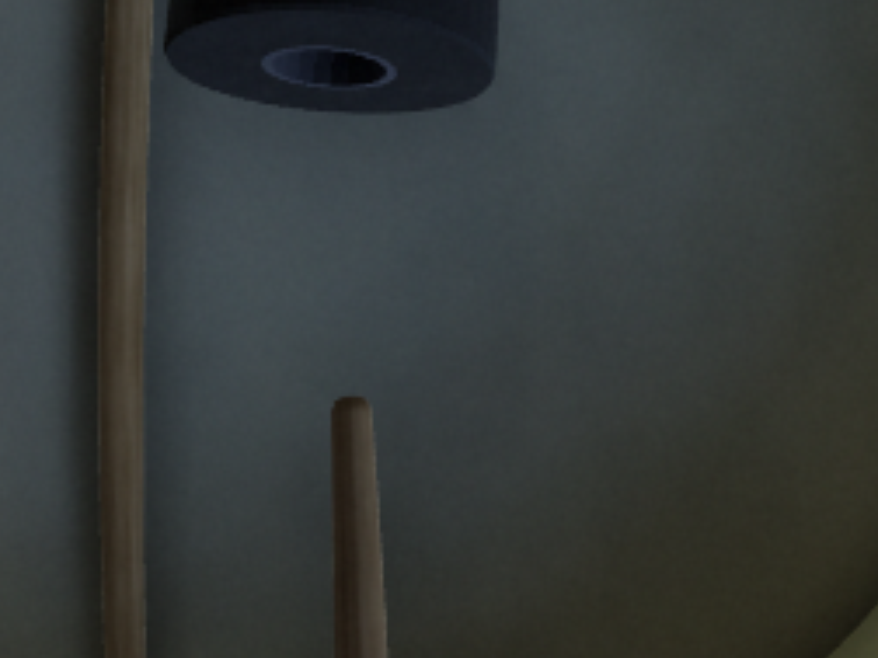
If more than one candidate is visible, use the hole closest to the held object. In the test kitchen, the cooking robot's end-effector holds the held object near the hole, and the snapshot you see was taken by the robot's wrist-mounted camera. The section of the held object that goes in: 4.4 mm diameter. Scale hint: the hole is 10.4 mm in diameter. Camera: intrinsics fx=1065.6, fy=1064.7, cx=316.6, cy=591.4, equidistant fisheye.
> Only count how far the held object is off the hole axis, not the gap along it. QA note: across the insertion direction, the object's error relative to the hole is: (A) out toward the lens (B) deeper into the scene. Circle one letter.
B

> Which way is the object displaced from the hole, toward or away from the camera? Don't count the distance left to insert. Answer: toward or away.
away

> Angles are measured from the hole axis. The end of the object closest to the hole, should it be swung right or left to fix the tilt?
It should be swung right.

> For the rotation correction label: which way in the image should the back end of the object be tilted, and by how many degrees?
Left, 7°

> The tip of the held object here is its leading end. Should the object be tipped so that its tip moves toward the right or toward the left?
Its tip should move toward the right.

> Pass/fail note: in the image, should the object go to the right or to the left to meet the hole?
To the left

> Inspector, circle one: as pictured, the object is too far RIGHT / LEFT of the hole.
Right

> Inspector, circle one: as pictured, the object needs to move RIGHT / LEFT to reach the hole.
Left
